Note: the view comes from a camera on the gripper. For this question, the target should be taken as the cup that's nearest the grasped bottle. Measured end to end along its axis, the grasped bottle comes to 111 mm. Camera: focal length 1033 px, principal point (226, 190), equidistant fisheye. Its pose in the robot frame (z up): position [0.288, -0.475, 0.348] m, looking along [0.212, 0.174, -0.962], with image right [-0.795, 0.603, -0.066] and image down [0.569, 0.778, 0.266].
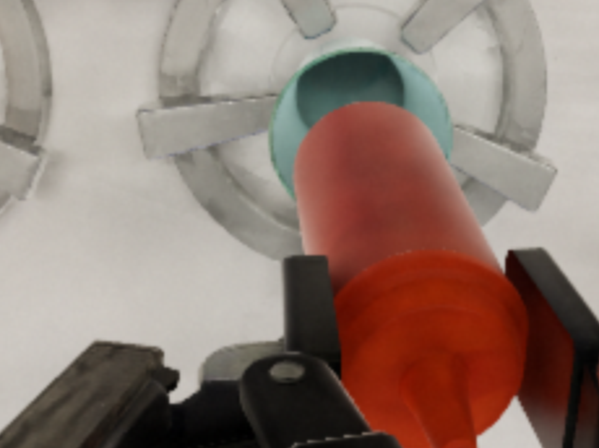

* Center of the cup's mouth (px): (360, 138)
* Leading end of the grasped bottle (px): (367, 171)
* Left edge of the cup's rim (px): (271, 137)
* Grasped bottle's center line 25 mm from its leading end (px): (381, 212)

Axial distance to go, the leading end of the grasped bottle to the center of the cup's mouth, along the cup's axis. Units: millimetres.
Unclear from nearly end-on: roughly 22 to 50 mm. A side view would help.
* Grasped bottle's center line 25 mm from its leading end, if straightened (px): (375, 201)
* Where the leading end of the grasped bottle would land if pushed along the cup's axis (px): (359, 139)

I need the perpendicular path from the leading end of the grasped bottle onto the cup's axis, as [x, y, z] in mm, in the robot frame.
[-0.5, 0.2, 0.0]

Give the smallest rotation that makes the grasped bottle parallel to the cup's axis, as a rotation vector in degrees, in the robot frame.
[6, -1, 0]

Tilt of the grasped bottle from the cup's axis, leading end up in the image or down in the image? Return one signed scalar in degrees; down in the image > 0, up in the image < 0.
-6
